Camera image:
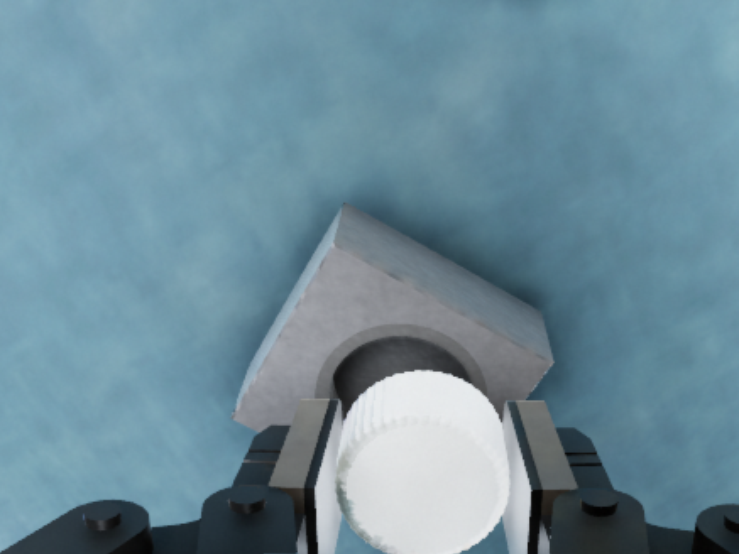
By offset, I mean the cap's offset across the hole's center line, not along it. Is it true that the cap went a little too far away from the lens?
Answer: No
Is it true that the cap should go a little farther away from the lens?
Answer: Yes
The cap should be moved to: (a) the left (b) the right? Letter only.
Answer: a
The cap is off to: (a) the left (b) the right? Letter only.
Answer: b
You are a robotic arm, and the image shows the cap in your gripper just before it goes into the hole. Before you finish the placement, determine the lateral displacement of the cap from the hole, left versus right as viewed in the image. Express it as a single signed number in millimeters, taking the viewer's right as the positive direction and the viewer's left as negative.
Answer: +4 mm
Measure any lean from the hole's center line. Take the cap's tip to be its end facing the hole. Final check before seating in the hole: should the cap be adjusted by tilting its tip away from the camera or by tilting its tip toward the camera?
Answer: It should be adjusted by tilting its tip 7° toward the camera.
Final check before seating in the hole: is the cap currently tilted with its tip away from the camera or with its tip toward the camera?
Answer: It is tilted with its tip 7° away from the camera.
